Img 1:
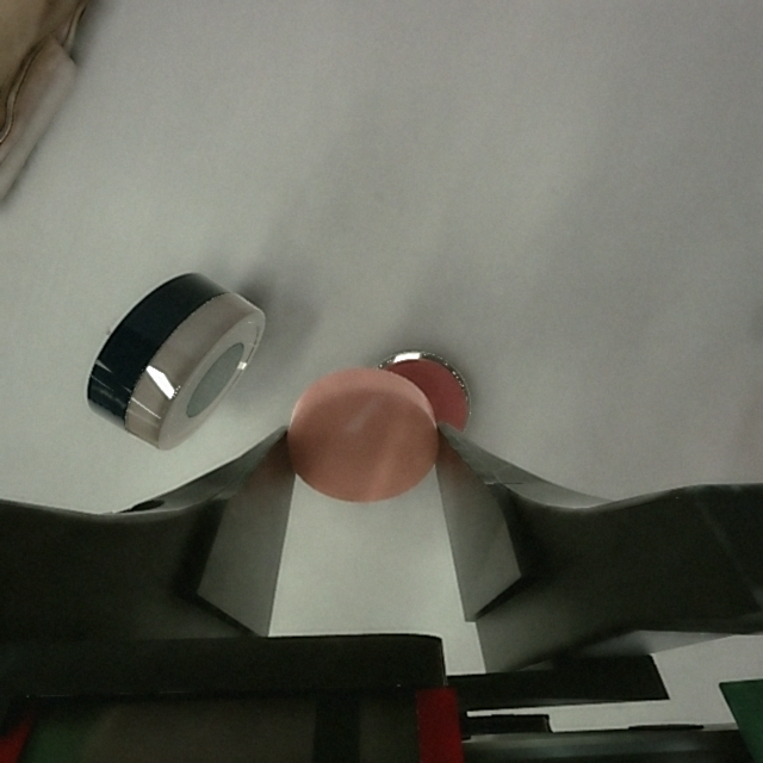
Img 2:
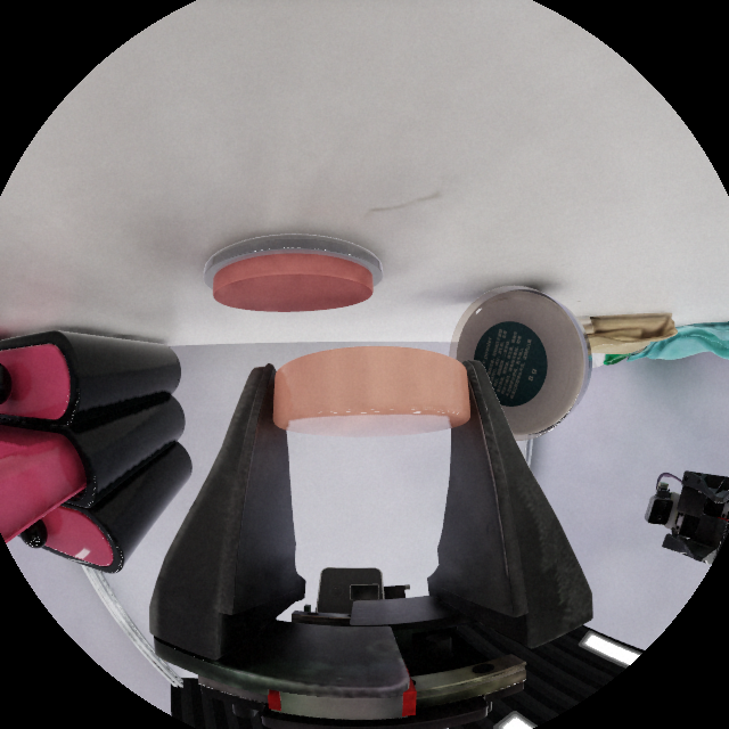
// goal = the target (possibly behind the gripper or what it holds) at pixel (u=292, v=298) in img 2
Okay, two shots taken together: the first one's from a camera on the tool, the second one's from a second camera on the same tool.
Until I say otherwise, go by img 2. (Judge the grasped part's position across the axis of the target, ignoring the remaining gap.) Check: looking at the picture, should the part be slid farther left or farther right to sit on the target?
Farther left

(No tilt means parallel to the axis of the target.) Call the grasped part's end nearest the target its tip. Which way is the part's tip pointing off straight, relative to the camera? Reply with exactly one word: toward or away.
away

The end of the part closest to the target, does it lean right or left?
It leans right.

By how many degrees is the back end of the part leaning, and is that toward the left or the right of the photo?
3.3°, toward the left.

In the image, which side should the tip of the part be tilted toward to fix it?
Left
